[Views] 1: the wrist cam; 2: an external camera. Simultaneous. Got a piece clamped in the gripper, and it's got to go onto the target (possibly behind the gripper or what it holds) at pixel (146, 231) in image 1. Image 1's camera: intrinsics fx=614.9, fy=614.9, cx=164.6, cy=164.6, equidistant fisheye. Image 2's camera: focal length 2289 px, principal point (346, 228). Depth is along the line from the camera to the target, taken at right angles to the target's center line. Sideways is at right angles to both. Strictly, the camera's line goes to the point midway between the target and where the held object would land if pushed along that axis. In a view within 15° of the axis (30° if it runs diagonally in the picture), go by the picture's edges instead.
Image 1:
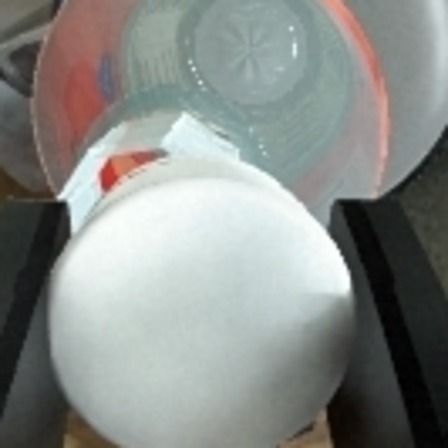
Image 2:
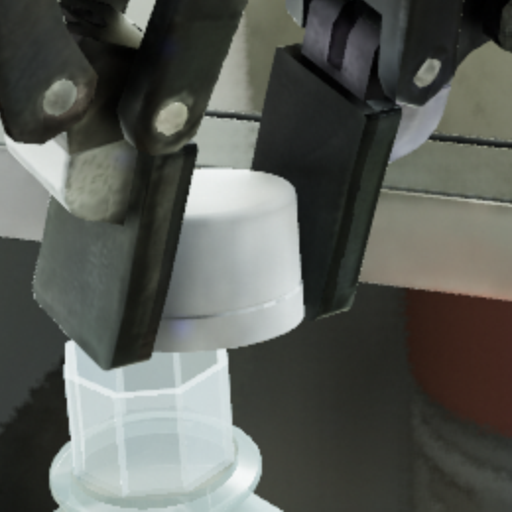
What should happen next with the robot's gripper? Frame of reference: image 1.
Swing the piece's rear end 3° left and 12° farther from the camera, pivoting on its leading end. Shift the piece 8.3 mm left and 1.3 mm closer to the camera. Then guide it straight on.
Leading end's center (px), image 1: (197, 278)
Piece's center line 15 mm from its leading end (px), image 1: (198, 318)
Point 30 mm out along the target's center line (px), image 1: (76, 356)
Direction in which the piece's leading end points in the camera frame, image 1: [0.04, -0.09, 0.99]
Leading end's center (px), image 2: (199, 321)
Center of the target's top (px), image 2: (146, 353)
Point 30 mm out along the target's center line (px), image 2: (130, 172)
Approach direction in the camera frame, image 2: [0.03, 0.89, 0.46]
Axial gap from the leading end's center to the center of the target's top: 4.3 mm
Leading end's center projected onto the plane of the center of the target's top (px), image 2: (201, 346)
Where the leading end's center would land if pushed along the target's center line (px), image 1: (201, 264)

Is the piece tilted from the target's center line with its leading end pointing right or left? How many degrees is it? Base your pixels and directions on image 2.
0°

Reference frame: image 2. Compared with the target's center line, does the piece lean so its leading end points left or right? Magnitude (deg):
0°

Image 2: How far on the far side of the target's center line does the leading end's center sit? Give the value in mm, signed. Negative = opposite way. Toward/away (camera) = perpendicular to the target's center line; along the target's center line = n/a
+0.6
